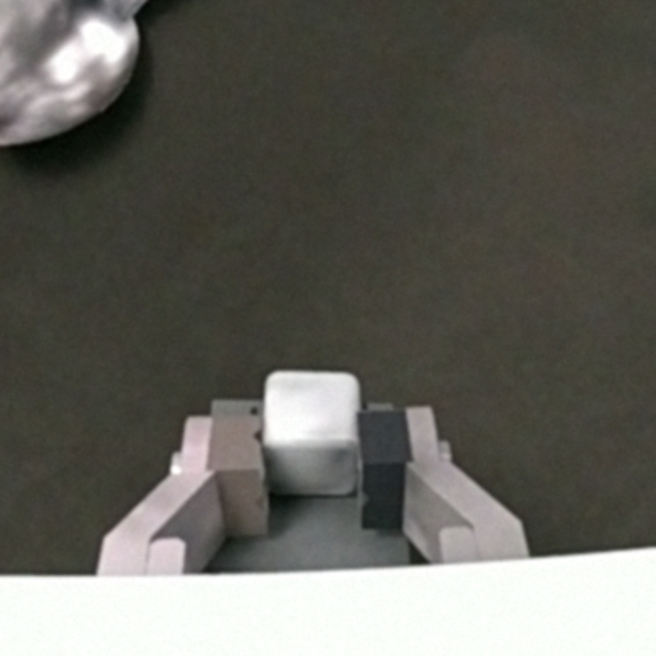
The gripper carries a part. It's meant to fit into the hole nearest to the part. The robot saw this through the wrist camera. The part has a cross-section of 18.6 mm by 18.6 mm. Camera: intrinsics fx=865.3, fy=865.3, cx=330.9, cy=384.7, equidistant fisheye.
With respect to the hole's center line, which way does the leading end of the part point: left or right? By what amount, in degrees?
left, 1°
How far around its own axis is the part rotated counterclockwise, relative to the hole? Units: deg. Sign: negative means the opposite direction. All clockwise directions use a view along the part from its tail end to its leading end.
0
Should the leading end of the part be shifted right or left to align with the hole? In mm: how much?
right, 1.8 mm
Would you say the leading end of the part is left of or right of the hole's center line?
left
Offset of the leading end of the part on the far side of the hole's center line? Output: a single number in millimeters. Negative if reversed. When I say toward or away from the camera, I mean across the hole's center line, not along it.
-4.4
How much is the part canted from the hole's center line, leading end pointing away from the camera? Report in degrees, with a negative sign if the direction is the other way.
10
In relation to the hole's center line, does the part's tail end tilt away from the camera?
no
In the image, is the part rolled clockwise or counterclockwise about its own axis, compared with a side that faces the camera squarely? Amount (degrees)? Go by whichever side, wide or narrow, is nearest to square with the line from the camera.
counterclockwise, 2°
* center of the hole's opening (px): (318, 458)
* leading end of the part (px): (309, 461)
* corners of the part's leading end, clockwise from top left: (268, 426), (351, 428), (353, 498), (265, 496)
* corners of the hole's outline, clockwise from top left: (265, 420), (369, 422), (376, 498), (261, 496)
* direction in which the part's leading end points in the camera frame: [-0.05, 0.66, 0.75]
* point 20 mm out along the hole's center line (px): (321, 385)
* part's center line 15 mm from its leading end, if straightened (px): (311, 406)
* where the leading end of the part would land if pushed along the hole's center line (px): (309, 472)
